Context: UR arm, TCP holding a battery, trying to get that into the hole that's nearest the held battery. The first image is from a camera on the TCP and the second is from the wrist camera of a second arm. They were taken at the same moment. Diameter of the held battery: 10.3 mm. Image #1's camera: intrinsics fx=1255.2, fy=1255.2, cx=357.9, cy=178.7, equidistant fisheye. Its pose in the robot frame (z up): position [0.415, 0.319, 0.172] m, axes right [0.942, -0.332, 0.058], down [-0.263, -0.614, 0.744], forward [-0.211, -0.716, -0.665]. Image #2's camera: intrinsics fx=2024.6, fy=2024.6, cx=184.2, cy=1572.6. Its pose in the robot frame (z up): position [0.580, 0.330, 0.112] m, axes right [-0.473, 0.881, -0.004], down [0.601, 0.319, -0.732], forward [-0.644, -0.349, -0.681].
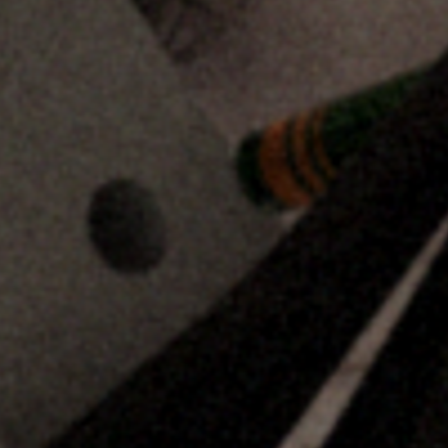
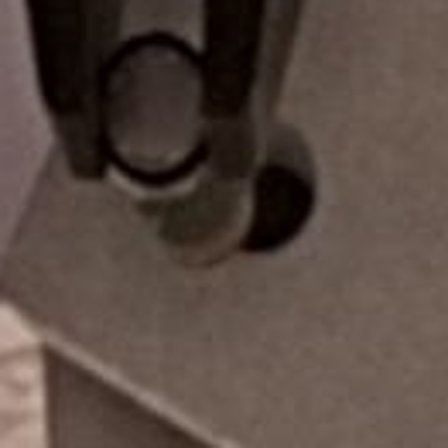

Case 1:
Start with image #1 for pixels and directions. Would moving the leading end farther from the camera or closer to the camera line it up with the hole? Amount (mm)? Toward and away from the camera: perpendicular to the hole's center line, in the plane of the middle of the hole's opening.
6.7 mm closer
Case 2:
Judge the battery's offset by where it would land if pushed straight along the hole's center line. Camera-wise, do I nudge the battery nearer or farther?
nearer
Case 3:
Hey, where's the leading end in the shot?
(261, 174)
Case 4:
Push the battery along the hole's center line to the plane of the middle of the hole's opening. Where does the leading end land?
(167, 210)
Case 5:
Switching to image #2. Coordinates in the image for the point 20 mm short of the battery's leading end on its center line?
(181, 166)
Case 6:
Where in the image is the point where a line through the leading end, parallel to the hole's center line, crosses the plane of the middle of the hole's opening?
(212, 239)
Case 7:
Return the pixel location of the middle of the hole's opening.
(259, 184)
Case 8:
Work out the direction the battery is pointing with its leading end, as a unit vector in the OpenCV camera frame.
[0.09, -0.42, 0.90]
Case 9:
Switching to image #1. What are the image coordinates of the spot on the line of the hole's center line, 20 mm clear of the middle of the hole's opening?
(233, 187)
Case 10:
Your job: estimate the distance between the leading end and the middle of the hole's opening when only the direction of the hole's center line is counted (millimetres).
18.0
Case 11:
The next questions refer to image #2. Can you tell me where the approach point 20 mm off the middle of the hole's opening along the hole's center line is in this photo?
(251, 144)
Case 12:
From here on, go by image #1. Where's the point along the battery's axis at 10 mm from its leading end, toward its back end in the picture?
(323, 152)
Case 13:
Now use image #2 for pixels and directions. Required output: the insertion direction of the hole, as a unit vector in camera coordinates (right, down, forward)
[0.07, -0.43, 0.90]
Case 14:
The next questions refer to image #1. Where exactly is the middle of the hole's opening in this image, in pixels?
(128, 227)
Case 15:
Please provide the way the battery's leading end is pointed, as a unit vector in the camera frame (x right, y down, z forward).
[-0.72, 0.23, 0.65]
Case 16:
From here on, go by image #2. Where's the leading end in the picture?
(201, 208)
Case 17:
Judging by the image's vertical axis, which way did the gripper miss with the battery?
Down
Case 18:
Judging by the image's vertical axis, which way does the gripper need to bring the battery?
Up
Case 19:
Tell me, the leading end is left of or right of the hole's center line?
left
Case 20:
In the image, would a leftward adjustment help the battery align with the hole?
No
